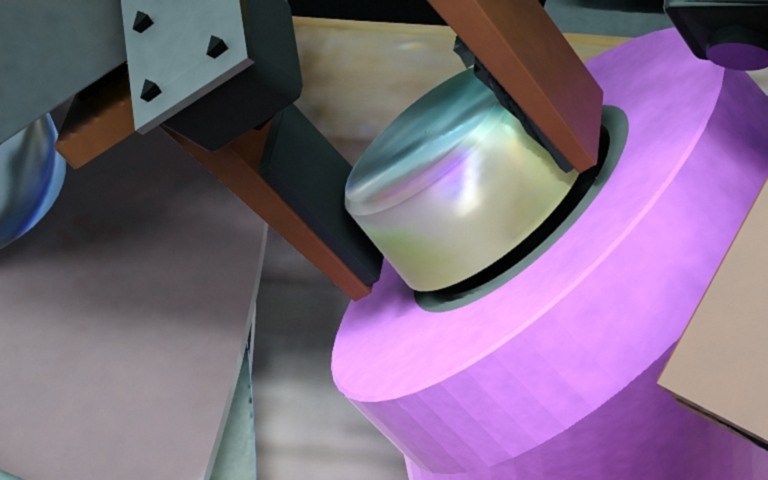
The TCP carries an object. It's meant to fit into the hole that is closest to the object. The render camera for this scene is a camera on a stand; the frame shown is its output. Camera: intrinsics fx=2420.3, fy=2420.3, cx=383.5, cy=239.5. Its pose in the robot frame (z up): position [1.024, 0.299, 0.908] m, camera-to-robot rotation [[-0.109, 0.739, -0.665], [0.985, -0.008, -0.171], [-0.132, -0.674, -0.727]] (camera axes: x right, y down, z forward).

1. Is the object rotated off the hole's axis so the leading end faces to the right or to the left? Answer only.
Left
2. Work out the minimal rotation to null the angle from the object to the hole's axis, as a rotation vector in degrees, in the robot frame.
[3, 1, 2]
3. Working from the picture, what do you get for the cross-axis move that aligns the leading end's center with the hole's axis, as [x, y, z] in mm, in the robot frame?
[-3.5, 2.9, 1.2]
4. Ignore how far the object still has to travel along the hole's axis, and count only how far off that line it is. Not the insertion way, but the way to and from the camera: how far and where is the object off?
1.2 mm too close to the camera
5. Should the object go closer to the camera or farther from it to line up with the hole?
Farther
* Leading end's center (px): (493,211)
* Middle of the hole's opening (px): (519,207)
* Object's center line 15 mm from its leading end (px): (450,158)
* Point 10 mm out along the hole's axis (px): (487,173)
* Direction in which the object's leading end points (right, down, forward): [0.61, 0.73, 0.31]
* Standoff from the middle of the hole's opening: 3.5 mm
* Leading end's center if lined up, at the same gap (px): (508,195)
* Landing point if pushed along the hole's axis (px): (504,223)
